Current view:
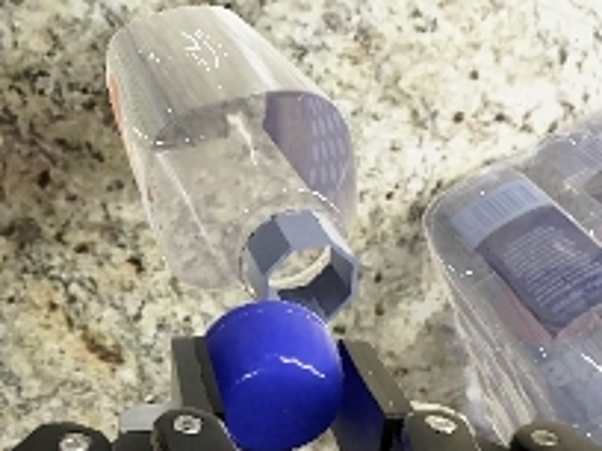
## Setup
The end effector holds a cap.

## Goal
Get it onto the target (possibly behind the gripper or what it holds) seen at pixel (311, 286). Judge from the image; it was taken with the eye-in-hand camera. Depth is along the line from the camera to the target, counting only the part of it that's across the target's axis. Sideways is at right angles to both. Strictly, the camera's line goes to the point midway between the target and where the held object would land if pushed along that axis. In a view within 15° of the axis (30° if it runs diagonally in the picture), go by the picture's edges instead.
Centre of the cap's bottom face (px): (263, 351)
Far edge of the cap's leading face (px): (287, 395)
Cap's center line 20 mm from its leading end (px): (277, 413)
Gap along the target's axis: 17.9 mm
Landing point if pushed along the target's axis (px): (244, 308)
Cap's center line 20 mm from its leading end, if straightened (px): (287, 409)
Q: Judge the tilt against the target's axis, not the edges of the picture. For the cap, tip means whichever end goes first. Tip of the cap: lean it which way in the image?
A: Left
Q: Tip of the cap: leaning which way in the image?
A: Right
